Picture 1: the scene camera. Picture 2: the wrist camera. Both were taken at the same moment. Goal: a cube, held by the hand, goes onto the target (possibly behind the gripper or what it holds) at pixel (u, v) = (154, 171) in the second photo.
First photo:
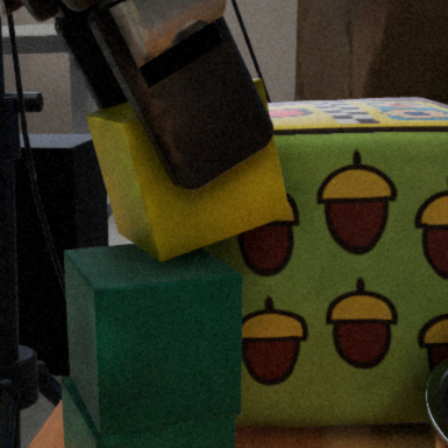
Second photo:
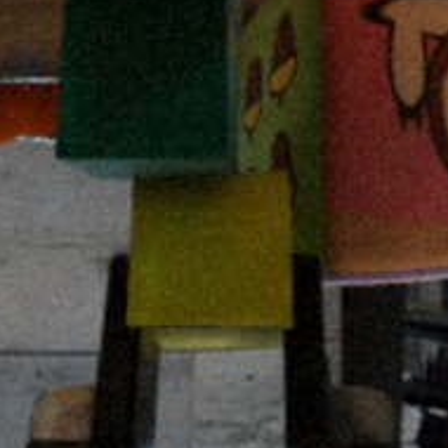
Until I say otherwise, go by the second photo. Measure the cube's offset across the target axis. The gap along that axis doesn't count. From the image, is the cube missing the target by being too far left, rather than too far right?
No
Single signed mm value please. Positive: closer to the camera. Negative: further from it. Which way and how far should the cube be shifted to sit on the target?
13.8
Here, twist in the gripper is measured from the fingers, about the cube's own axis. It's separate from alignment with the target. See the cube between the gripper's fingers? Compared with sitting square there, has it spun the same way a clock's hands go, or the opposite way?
It has spun the opposite way to a clock's hands, by 2°.
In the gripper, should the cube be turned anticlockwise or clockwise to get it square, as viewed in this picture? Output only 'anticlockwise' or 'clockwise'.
clockwise
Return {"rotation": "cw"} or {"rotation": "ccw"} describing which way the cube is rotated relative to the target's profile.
{"rotation": "ccw"}
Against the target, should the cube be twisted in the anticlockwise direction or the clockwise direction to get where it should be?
clockwise
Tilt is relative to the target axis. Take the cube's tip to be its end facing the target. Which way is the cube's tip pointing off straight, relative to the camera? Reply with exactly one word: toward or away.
away
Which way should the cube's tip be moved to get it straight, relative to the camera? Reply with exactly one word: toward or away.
toward
